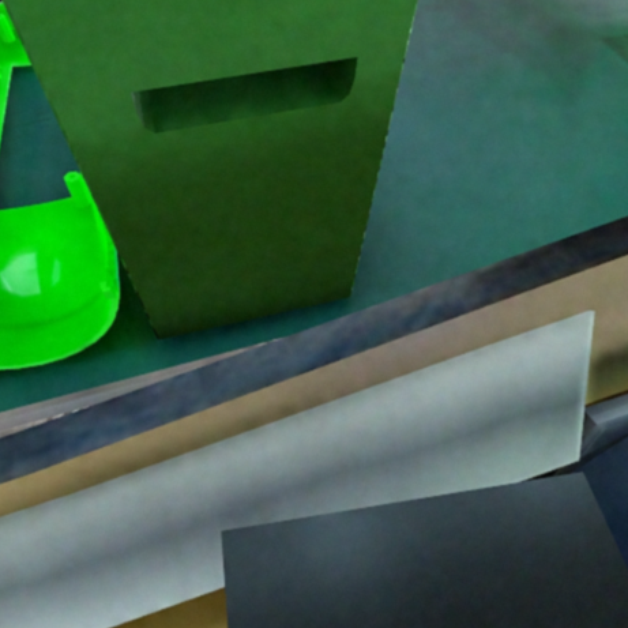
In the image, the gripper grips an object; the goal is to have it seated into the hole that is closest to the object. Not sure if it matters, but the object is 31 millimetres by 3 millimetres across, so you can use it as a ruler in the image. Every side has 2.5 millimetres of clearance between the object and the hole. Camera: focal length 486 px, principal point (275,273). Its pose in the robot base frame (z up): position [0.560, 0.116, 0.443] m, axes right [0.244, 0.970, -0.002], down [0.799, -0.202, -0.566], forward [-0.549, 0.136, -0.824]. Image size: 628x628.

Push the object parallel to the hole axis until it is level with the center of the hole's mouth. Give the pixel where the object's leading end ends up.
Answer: (247,81)
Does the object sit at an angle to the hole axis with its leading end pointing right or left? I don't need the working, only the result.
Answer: Right
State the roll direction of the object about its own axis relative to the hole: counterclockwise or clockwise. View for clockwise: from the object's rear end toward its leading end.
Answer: Counterclockwise
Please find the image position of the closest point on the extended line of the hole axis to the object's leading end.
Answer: (396,508)
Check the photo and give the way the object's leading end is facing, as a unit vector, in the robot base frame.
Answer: [-0.99, 0.11, 0.02]
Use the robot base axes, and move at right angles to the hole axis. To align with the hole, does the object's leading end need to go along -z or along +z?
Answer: -z
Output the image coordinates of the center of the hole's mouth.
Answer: (249,96)
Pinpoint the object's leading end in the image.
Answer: (401,503)
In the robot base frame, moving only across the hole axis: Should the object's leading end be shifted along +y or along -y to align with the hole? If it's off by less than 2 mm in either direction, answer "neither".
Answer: neither
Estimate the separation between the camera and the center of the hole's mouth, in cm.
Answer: 8.4 cm
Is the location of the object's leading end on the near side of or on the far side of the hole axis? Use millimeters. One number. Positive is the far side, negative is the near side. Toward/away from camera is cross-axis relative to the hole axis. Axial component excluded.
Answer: -2.8
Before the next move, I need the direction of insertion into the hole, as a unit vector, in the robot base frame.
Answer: [-1.00, 0.00, 0.00]
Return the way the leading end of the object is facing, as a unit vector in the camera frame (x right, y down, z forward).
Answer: [-0.14, -0.82, 0.55]
